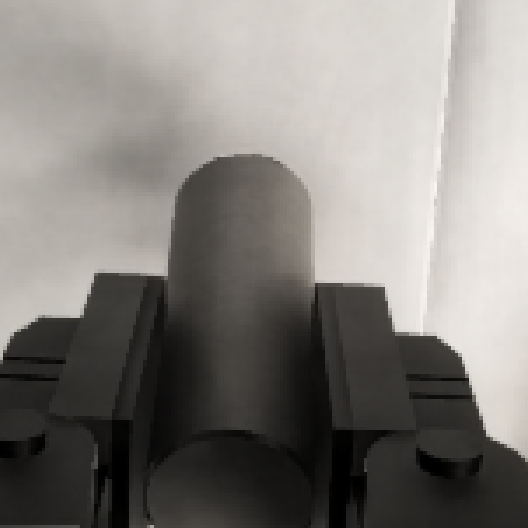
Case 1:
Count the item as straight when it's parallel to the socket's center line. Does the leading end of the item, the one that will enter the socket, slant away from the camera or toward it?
toward

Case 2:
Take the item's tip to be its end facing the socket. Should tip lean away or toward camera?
away

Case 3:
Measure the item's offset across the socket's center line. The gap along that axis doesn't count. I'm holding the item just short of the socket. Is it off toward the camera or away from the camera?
It's off toward the camera.
